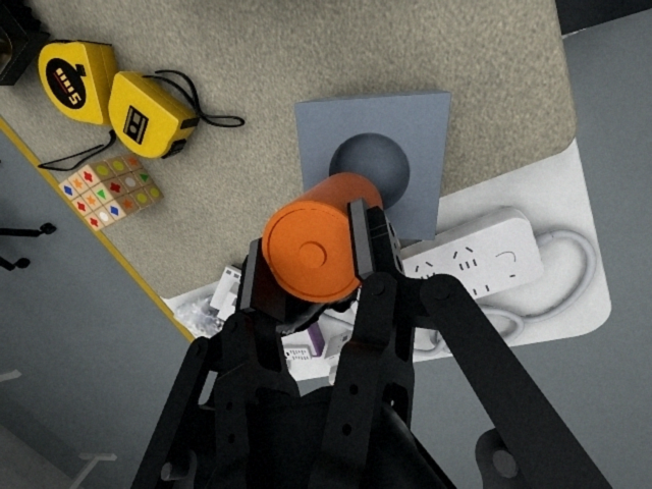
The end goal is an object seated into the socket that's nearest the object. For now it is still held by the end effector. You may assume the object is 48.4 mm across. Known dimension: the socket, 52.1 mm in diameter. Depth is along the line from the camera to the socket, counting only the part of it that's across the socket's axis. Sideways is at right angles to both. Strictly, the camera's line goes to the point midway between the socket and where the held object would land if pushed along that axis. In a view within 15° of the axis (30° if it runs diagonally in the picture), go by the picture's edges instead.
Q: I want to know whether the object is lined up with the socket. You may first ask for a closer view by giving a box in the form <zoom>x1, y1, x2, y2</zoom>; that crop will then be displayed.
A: <zoom>250, 40, 510, 300</zoom>
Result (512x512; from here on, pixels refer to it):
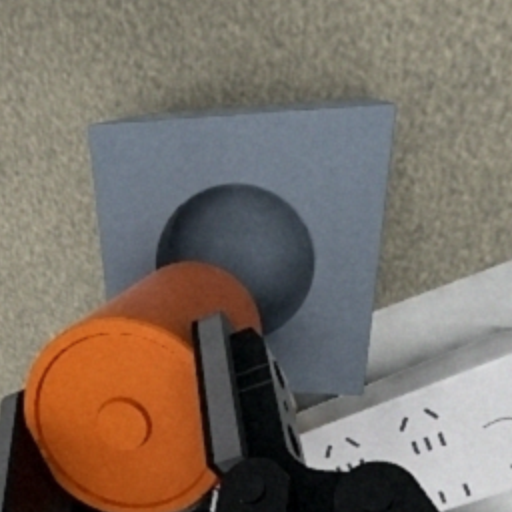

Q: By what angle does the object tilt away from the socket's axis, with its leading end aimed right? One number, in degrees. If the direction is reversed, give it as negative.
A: +3

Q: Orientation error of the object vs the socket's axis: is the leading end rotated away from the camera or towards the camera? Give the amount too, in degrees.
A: away, 6°

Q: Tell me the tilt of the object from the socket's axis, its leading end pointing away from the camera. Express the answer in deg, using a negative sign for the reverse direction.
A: +6

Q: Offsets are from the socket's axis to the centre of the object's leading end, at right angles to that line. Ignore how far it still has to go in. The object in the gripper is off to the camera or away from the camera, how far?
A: Away from the camera, 25 mm.

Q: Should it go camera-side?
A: Yes.

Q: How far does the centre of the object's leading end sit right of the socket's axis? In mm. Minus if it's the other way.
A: -3

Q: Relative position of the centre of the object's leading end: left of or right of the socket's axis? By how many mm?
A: left, 3 mm

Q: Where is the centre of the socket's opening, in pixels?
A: (232, 267)

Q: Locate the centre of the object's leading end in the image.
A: (190, 332)

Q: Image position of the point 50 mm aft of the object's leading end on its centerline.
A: (155, 379)

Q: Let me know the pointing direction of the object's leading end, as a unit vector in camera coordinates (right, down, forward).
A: [0.25, -0.37, 0.89]

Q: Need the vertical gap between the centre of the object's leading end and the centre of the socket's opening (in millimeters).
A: 6 mm

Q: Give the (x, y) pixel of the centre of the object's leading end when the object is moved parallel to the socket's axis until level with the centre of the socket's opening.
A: (193, 326)
